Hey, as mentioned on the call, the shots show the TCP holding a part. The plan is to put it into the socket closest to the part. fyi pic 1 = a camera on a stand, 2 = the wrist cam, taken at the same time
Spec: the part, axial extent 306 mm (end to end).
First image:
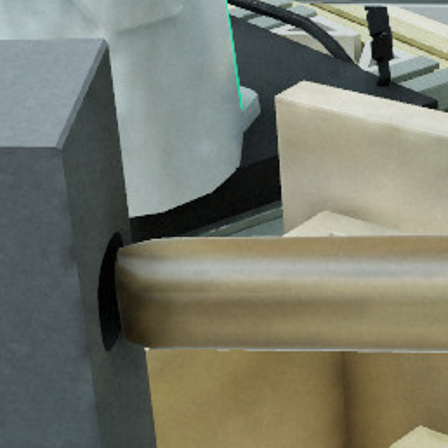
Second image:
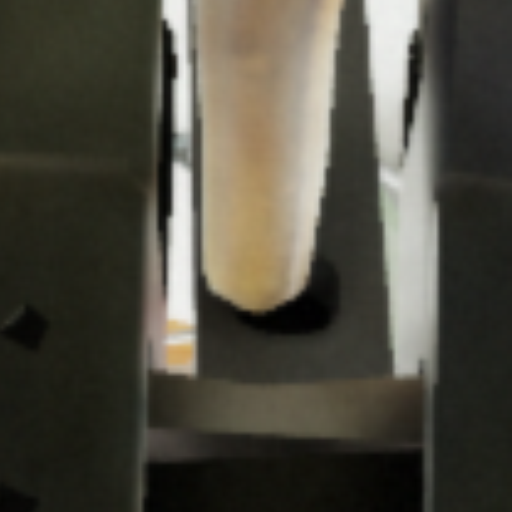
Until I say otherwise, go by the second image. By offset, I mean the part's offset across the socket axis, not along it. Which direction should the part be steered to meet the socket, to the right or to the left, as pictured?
It should be steered to the right.

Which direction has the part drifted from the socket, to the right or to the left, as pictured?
It has drifted to the left.

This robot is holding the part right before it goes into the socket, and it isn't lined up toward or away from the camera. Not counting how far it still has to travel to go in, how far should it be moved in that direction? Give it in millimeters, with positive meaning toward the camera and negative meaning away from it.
+2.6 mm

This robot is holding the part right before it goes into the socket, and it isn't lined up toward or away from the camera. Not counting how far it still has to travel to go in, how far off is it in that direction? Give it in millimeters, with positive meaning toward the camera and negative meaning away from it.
-2.6 mm
